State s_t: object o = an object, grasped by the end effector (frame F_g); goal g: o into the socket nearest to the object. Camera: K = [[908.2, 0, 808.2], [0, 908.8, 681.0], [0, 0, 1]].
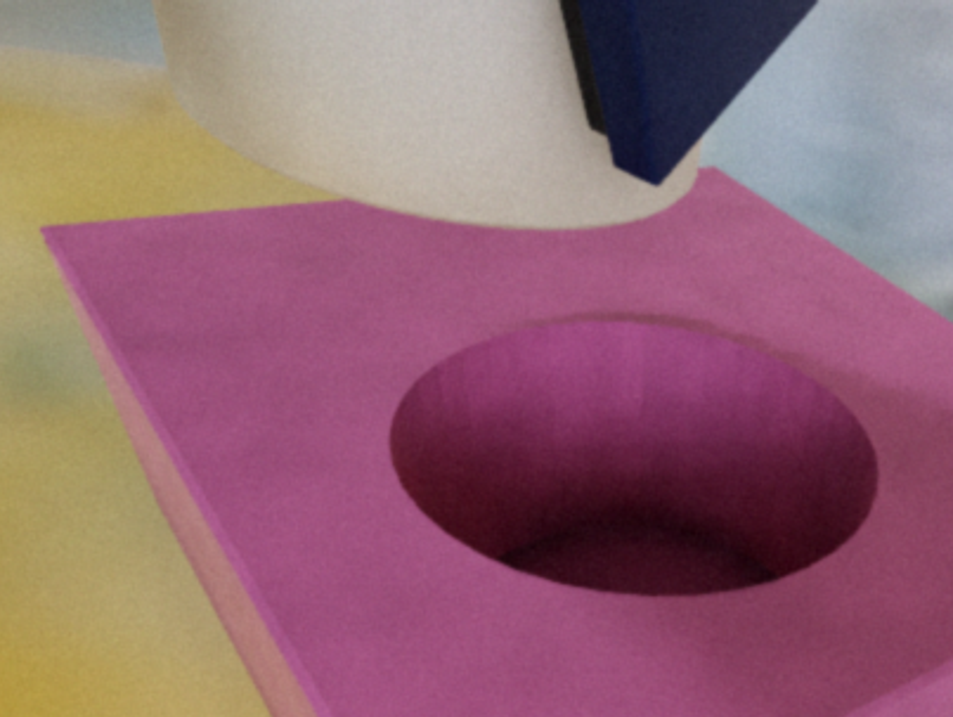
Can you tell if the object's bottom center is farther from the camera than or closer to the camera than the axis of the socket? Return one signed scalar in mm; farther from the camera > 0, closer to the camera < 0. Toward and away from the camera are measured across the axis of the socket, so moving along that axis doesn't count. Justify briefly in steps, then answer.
Bottom at (458, 125), socket at (647, 436)
Gap along the axis ≈ 20.4 mm
Pushed straight in, it lands at (480, 343)
Its miss has a component of 85.4 px farther from the camera
Scale that way ≈ 5.24 px/mm
Offset = 85.4 / 5.24 = 16.3 mm
Answer: 16.3
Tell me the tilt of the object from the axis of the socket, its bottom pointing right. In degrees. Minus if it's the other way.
-4
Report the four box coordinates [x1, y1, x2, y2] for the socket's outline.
[390, 322, 879, 595]
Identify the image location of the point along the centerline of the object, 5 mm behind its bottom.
(456, 59)
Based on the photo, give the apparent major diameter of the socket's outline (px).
491 px
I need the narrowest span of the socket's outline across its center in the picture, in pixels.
270 px
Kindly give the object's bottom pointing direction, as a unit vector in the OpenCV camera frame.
[-0.24, 0.67, 0.70]
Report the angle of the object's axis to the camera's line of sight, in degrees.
72 degrees
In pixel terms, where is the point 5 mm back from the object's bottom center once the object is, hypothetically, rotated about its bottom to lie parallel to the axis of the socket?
(451, 58)
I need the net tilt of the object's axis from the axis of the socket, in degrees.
4 degrees
